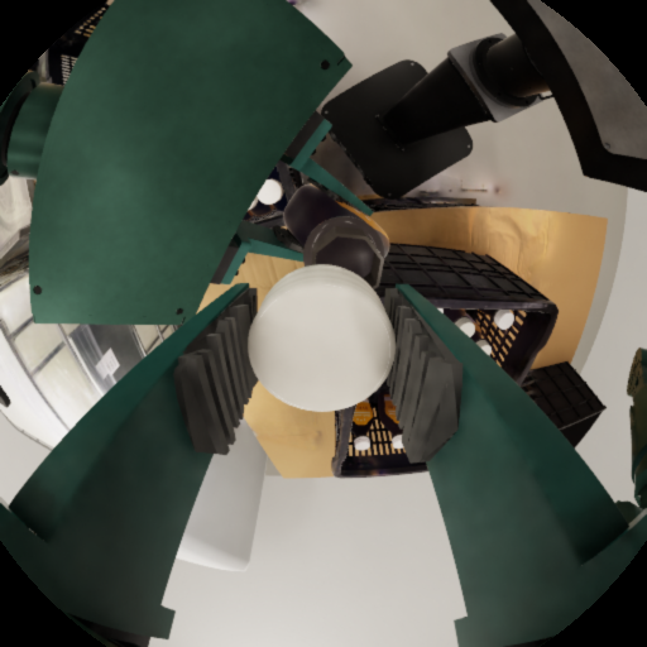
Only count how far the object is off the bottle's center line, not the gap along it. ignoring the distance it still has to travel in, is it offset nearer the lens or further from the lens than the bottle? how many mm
further from the lens, 4.1 mm

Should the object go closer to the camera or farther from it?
Closer

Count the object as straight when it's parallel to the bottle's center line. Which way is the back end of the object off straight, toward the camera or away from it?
Toward the camera, by 7°.

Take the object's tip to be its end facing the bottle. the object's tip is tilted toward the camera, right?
no

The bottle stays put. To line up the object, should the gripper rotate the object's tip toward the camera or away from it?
Rotate the tip 7° toward the camera.

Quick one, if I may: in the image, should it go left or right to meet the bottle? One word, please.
right

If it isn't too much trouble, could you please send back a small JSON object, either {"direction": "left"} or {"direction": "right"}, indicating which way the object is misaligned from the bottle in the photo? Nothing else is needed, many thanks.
{"direction": "left"}

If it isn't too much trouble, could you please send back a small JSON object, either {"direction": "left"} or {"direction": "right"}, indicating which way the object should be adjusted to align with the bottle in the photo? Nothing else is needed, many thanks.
{"direction": "right"}
